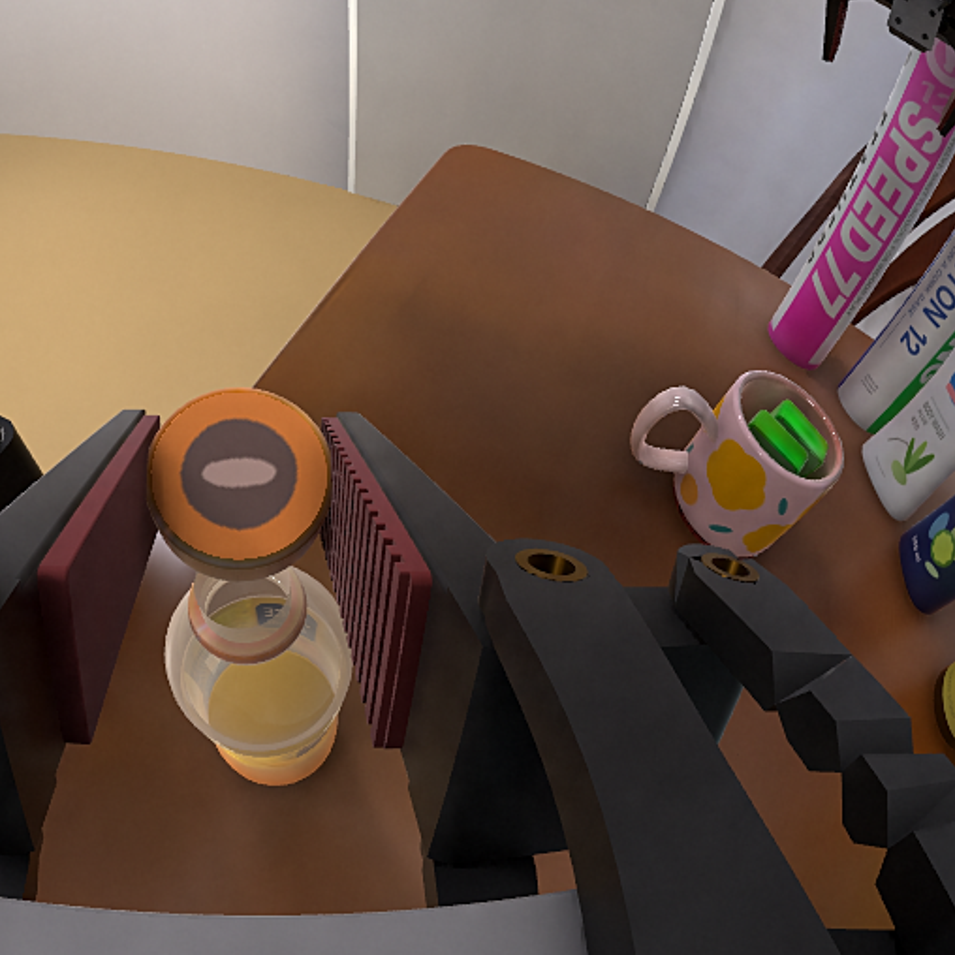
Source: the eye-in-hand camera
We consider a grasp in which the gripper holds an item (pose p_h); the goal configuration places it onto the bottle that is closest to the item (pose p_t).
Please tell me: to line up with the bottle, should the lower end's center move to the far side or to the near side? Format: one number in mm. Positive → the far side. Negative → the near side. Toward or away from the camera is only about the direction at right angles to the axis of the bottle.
8.0
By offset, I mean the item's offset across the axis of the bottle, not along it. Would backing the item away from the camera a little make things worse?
No
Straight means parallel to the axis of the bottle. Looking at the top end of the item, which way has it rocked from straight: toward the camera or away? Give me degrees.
Toward the camera, 17°
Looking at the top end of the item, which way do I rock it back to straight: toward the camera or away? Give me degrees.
Away from the camera, 17°
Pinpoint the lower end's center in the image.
[239, 494]
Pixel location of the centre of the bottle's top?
[245, 599]
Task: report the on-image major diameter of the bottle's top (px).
117
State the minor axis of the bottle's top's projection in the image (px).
106
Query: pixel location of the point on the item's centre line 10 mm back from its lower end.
[239, 479]
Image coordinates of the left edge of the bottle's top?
[188, 610]
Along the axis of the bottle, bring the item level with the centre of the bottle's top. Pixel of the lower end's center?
[262, 622]
